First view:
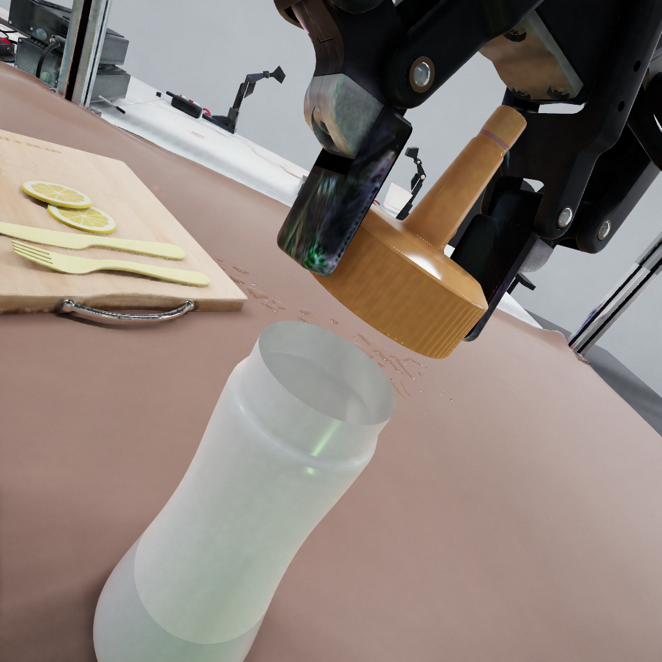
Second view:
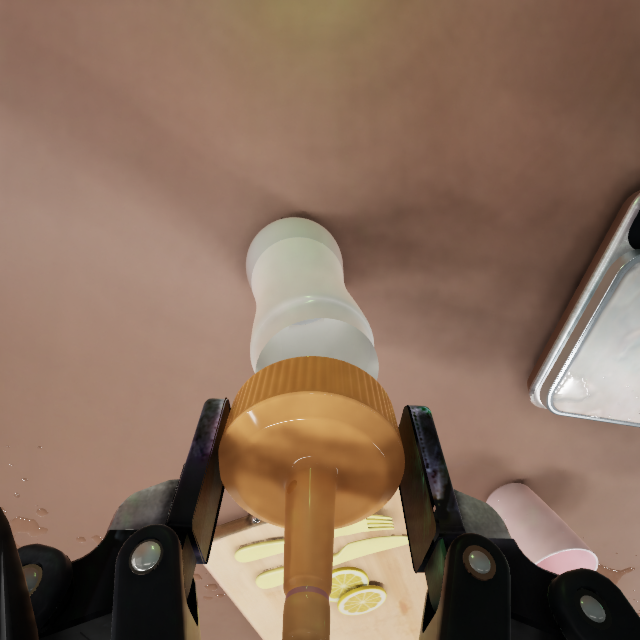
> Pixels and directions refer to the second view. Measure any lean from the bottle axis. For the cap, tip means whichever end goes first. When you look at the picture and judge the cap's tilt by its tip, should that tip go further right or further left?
The tip should go further left.
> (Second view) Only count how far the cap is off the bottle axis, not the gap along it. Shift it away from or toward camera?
Toward
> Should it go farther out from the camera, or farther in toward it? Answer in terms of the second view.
Farther in toward the camera, 3 mm.
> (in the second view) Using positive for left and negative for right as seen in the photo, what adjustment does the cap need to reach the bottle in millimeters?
-5 mm
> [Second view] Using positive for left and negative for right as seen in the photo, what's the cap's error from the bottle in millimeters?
+5 mm
